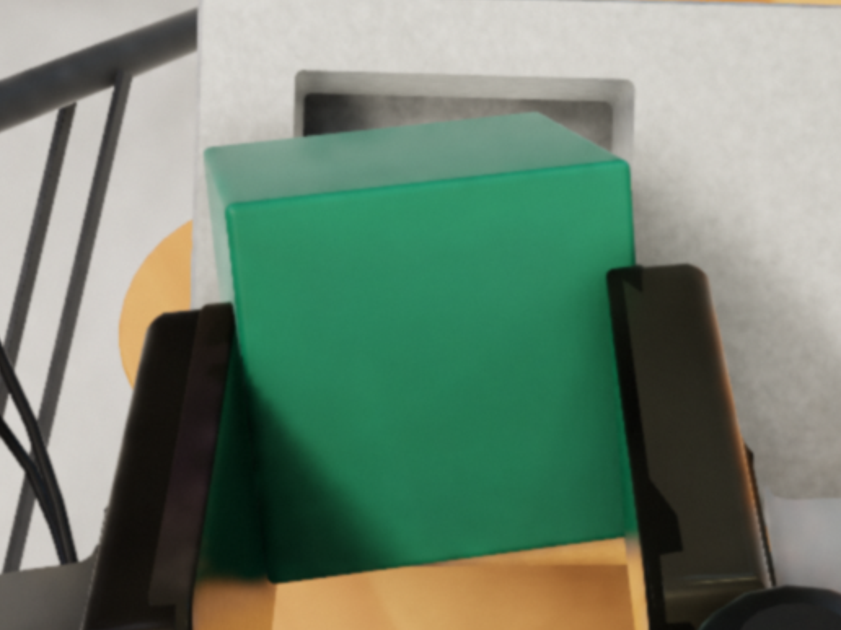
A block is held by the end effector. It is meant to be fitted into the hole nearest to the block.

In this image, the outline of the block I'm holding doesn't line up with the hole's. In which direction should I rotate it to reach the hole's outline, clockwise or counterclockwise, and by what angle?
Clockwise, 7.6°.

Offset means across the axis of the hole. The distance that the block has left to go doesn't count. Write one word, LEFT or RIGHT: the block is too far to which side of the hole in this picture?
LEFT

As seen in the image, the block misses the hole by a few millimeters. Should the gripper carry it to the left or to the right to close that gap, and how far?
To the right, 7 mm

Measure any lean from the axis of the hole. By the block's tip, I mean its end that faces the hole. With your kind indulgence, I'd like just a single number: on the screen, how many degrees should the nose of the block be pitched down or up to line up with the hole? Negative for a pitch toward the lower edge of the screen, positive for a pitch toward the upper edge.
-12.8°

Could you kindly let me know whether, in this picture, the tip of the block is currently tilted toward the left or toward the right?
The tip is tilted toward the left.

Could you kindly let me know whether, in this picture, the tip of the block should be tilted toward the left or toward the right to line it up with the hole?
The tip should be tilted toward the right.

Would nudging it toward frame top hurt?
No

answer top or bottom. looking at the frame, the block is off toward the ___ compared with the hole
bottom

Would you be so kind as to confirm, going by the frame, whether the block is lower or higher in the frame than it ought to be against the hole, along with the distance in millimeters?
Lower, 5 mm
